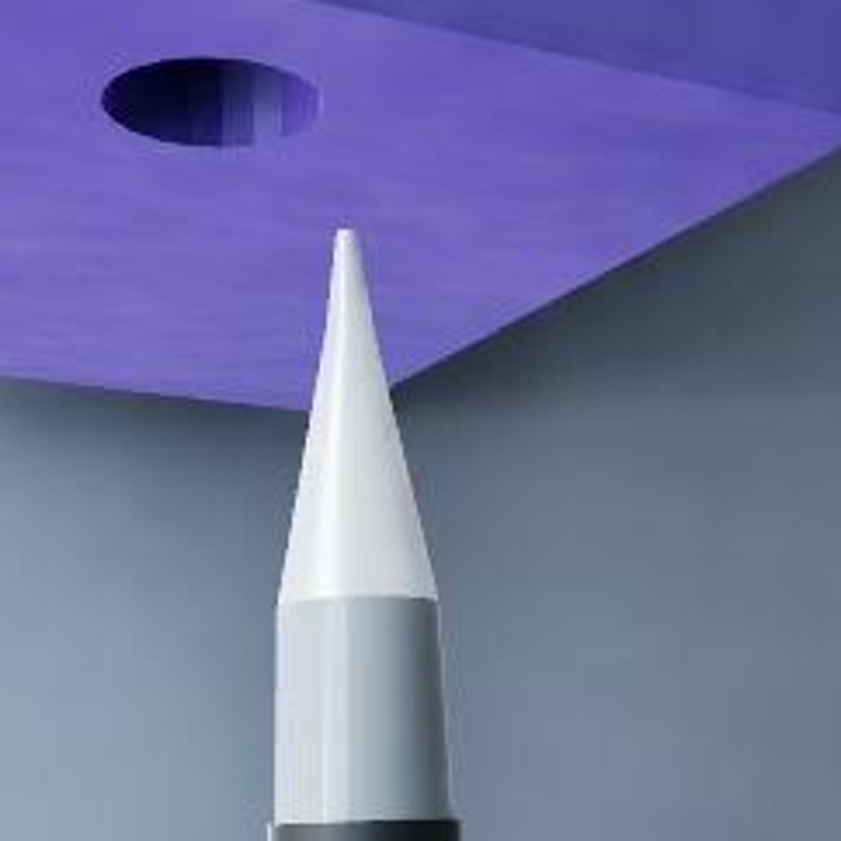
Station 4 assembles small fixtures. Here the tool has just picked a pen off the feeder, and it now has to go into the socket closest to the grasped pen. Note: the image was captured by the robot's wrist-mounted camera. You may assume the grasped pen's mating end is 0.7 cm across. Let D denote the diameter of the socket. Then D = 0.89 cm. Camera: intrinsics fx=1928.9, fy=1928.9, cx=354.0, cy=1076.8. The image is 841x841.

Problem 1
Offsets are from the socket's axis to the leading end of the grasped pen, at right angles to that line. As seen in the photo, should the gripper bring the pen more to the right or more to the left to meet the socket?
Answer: It should bring it more to the left.
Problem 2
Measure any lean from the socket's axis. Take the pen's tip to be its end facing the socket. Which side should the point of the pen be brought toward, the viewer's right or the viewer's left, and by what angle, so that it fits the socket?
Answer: The viewer's right, 2°
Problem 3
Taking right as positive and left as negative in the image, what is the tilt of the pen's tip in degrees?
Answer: -2°
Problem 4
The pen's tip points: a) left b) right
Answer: a
